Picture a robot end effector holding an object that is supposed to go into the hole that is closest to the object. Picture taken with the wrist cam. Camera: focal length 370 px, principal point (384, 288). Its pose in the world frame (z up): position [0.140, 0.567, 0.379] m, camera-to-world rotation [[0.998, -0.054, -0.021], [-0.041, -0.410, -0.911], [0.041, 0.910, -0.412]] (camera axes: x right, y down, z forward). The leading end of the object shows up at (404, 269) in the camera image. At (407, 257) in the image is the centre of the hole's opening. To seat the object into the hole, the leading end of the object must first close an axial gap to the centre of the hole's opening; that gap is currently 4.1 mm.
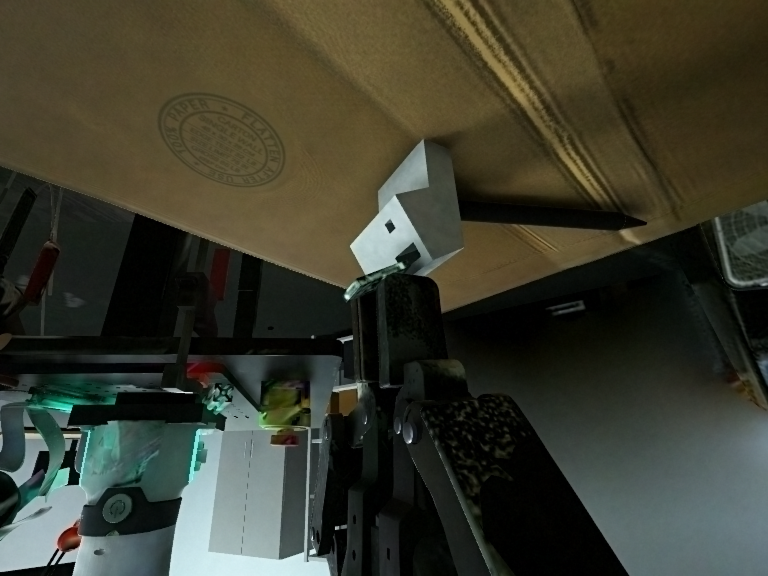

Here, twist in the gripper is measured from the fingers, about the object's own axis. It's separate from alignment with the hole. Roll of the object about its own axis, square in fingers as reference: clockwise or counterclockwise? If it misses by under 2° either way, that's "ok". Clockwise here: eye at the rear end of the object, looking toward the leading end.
counterclockwise
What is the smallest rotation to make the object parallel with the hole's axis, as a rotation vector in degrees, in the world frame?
[-2, 3, -5]
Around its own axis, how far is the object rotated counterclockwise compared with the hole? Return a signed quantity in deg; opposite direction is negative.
11
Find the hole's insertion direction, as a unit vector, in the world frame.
[0.73, -0.47, -0.51]
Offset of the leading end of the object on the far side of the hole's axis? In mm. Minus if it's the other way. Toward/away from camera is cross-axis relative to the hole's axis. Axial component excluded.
-0.3
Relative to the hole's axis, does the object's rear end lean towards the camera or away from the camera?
away
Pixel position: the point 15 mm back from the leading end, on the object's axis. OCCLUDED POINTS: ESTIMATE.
(372, 282)
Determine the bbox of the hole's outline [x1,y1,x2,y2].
[394, 242, 421, 271]
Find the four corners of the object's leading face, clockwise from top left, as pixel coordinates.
(407, 259), (411, 265), (402, 280), (397, 273)
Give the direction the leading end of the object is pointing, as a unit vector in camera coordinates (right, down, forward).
[0.78, -0.33, 0.53]
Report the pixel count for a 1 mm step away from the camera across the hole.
1.8
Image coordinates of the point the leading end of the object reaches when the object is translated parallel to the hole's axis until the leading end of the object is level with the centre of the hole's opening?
(411, 266)
